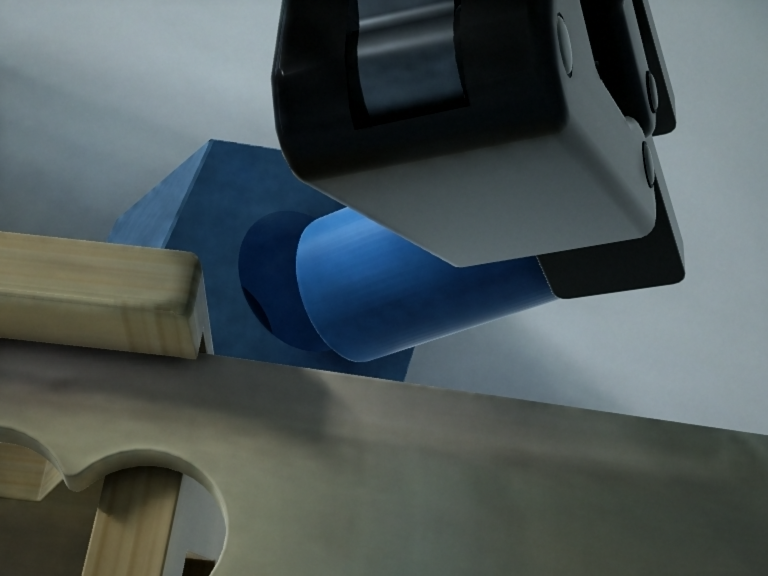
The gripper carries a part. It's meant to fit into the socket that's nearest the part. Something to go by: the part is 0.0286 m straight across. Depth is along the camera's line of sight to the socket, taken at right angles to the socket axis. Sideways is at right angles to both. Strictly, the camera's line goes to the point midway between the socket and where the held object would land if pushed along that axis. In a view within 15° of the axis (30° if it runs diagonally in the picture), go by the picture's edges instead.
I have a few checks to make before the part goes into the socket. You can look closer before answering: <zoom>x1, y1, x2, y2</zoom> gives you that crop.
<zoom>140, 180, 440, 480</zoom>
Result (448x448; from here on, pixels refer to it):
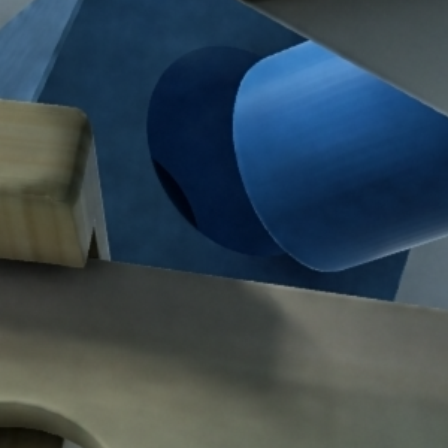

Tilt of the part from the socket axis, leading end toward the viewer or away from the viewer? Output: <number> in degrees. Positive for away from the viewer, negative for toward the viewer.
-16

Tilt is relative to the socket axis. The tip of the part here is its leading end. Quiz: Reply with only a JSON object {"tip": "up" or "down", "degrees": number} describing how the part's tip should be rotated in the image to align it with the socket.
{"tip": "down", "degrees": 10}

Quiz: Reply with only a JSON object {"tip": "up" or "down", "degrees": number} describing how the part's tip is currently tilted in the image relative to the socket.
{"tip": "up", "degrees": 10}

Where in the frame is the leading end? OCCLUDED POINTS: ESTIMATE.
[298, 166]

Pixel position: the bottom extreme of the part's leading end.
[342, 267]

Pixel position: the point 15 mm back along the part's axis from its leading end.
[395, 131]

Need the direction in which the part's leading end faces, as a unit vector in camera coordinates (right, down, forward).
[-0.82, 0.29, 0.50]

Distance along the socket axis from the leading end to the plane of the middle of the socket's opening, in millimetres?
8.3 mm

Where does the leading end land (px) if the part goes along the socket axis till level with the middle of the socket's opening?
[262, 187]

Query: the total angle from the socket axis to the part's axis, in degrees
19
